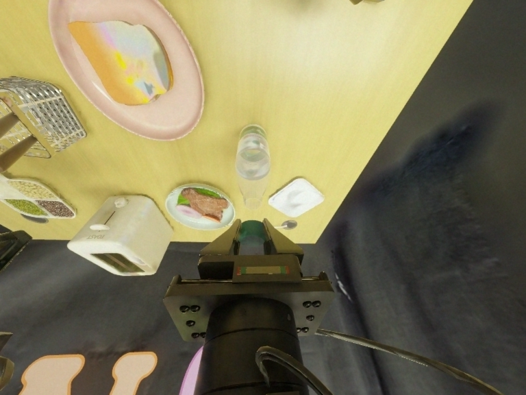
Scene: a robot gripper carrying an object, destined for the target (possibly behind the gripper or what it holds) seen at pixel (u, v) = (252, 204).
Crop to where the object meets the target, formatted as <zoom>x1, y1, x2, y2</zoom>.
<zoom>220, 170, 320, 270</zoom>
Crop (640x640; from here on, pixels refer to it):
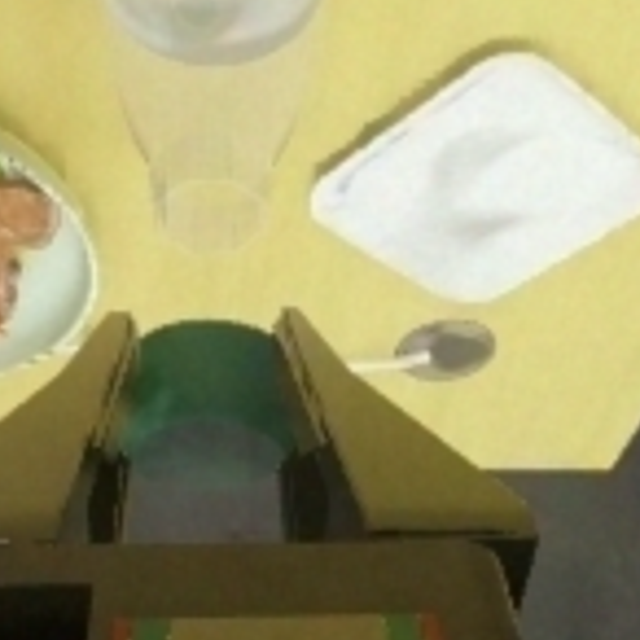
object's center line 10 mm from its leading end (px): x=207, y=413
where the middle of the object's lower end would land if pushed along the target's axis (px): x=210, y=236
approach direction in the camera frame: [-0.04, -0.70, 0.71]
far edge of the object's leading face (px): x=208, y=406
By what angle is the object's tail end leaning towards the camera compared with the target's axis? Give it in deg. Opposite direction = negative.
-4
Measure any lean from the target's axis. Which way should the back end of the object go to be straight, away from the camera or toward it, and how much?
Toward the camera, 4 degrees.
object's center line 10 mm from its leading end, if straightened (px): x=208, y=411
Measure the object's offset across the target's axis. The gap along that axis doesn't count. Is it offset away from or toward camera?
Away
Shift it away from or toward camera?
Toward
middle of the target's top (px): x=211, y=219
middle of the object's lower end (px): x=208, y=365
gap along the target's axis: 32.5 mm
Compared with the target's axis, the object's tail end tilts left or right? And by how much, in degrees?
1 degree left
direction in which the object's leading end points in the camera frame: [-0.02, -0.75, 0.66]
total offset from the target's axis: 5.4 mm
